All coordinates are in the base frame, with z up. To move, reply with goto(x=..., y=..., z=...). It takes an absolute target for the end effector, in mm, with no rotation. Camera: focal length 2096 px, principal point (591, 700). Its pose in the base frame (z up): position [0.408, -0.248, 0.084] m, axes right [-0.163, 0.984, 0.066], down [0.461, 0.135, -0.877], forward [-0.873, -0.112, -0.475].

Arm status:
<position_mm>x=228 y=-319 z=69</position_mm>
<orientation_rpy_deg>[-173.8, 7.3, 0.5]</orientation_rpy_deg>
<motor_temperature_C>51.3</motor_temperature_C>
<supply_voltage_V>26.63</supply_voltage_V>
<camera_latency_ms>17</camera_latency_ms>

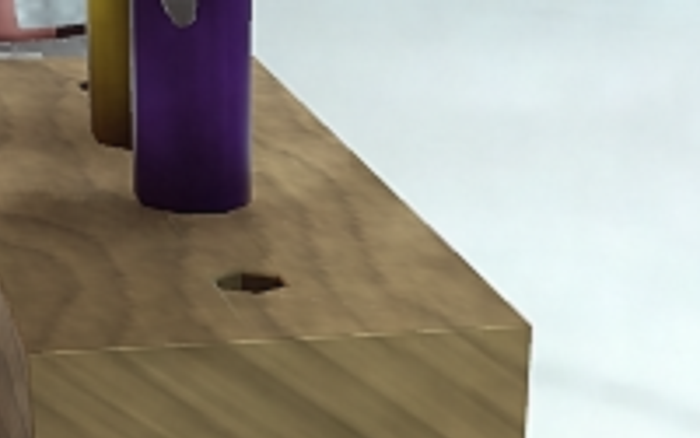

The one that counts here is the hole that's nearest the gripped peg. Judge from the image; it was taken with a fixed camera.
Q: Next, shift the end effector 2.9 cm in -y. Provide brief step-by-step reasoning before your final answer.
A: Now at x=228 y=-319 z=69
Move by x=0 y=-29 z=0
x: 228 + 0 = 228
y: -319 - 29 = -348
z: 69 + 0 = 69
=> goto(x=228, y=-348, z=69)

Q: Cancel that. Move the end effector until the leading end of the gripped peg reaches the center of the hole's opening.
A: goto(x=231, y=-312, z=47)
